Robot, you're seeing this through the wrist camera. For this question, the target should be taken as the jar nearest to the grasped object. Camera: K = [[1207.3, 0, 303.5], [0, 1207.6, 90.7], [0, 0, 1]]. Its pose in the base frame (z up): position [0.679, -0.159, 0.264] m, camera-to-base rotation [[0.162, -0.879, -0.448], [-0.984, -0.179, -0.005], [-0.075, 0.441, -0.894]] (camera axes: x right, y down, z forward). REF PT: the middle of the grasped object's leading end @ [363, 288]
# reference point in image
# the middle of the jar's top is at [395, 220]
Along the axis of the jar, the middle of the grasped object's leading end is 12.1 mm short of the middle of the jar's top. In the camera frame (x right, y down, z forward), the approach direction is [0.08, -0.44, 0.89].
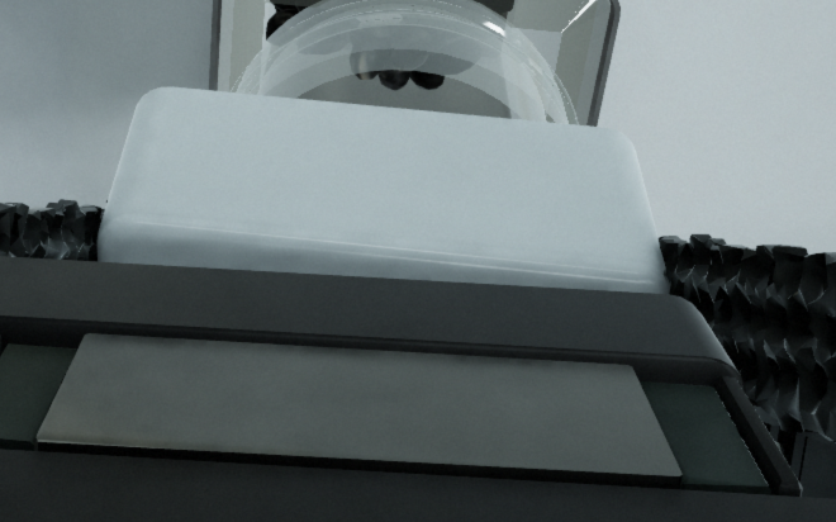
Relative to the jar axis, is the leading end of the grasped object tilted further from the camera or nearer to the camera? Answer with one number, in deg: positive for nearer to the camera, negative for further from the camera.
+9

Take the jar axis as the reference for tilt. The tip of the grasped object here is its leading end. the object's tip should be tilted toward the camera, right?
no

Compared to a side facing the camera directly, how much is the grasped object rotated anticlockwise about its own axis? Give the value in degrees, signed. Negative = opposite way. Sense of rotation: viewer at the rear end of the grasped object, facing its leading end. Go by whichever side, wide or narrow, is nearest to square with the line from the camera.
-4

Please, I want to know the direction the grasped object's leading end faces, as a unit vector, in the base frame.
[0.15, 0.04, -0.99]

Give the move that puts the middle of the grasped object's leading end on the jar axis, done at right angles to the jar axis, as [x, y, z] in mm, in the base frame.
[3.7, -3.4, 0.0]

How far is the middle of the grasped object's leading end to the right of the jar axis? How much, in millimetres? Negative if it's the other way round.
-4

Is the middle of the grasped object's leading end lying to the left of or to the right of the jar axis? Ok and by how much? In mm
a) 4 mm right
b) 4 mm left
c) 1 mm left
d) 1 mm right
b

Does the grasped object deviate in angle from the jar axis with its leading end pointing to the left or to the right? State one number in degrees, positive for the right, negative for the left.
-1

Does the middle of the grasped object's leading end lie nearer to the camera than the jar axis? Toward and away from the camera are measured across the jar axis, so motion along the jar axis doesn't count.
no

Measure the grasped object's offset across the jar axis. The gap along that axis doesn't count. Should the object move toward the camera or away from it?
toward

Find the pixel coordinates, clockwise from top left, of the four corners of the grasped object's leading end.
[134, 81], [643, 129], [547, 455], [139, 416]

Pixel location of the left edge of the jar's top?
[208, 212]

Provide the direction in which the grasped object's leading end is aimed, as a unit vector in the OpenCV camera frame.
[0.06, -0.58, 0.81]

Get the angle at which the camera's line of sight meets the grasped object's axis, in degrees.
44

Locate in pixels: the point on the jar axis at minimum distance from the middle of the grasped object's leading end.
[394, 270]

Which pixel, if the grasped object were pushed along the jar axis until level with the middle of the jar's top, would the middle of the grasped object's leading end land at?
[366, 238]
